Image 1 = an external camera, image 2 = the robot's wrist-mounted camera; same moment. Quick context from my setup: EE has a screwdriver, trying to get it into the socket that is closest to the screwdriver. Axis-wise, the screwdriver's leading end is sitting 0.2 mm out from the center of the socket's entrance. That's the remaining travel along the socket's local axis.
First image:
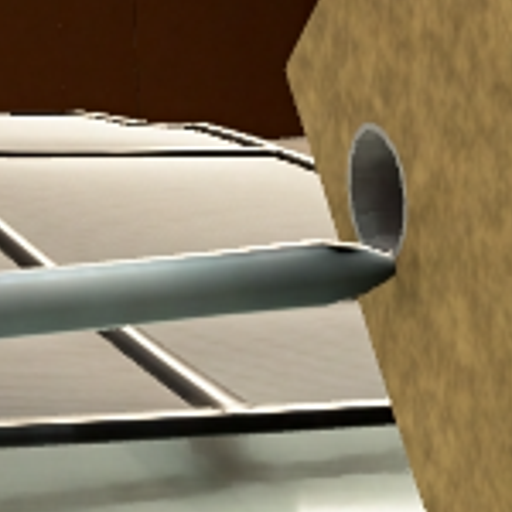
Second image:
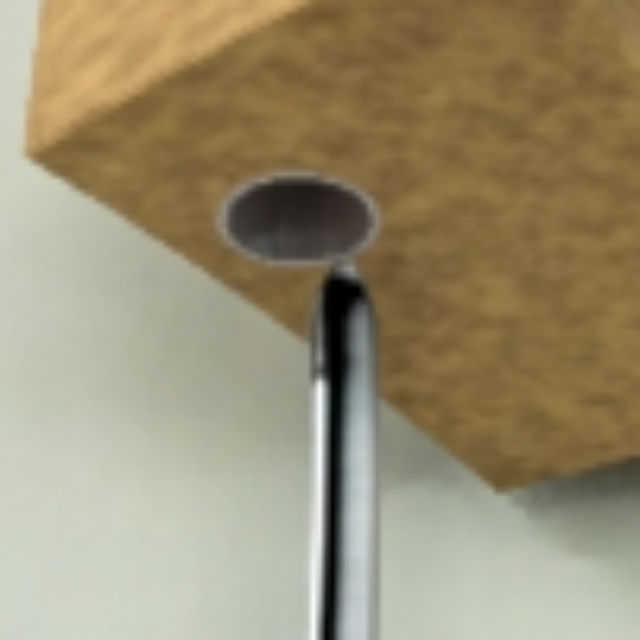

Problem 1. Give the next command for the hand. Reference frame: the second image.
Move the screwdriver 3 mm left and 6 mm towards the camera. Then guide it straight in.
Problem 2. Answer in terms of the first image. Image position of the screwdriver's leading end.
(393, 266)
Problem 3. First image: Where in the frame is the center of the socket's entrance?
(376, 193)
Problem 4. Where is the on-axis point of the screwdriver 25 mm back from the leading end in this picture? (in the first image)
(86, 295)
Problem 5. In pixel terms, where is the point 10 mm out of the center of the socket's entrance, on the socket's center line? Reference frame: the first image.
(260, 204)
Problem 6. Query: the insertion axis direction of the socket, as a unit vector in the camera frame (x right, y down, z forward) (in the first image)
[0.84, -0.11, 0.53]
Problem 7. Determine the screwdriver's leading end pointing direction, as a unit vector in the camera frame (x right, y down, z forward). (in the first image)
[0.86, -0.10, 0.51]
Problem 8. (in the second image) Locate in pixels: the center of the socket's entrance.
(299, 220)
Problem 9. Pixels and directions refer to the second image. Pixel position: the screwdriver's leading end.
(343, 266)
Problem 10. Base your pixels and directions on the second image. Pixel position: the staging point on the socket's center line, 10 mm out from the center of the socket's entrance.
(299, 307)
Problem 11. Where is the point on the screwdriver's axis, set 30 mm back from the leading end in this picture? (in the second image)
(336, 551)
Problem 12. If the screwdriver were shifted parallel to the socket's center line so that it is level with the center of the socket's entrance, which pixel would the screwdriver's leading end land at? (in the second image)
(343, 264)
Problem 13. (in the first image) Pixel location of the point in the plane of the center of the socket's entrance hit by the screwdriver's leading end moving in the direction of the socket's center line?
(396, 266)
